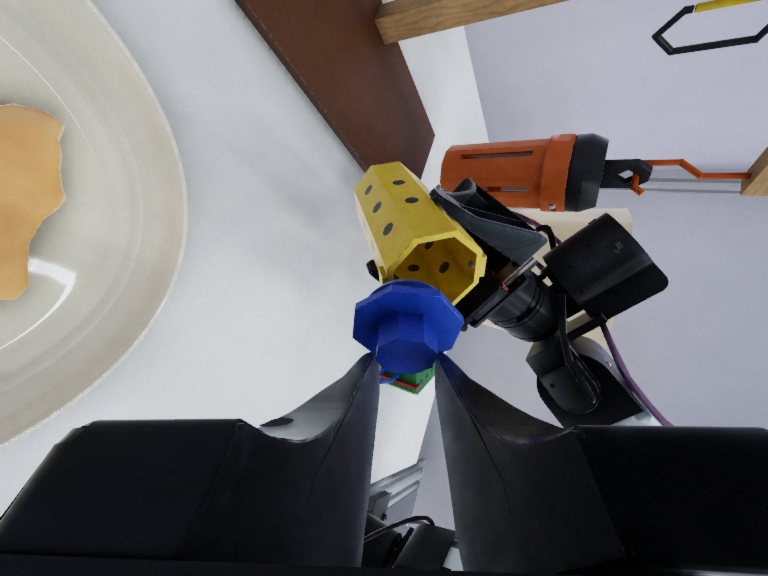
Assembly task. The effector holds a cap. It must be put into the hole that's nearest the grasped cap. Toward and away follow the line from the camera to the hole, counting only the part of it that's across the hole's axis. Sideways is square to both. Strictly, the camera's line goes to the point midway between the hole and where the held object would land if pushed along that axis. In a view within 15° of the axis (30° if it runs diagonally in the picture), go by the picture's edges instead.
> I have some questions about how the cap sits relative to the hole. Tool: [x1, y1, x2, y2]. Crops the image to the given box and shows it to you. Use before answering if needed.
[270, 130, 560, 420]
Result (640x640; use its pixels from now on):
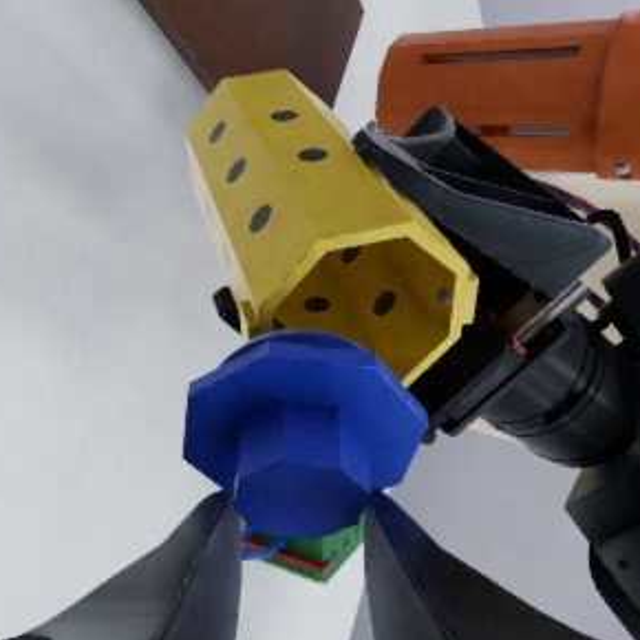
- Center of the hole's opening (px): (364, 324)
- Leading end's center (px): (300, 387)
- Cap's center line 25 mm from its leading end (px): (300, 485)
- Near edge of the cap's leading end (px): (267, 328)
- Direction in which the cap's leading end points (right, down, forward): [0.05, -0.69, 0.72]
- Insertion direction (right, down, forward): [-0.22, -0.60, 0.77]
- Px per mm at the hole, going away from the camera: 3.5
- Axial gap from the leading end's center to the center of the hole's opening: 6.0 mm
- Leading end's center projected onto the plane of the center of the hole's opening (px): (292, 369)
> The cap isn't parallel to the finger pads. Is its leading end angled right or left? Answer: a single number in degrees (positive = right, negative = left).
+1
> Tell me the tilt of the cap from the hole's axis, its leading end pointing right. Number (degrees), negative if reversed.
+16
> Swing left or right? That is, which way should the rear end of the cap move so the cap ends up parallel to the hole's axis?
Right
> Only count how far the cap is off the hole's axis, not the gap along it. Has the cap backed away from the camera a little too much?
Yes
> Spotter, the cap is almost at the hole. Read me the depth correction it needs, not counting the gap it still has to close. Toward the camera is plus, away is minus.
+2.3 mm
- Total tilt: 16°
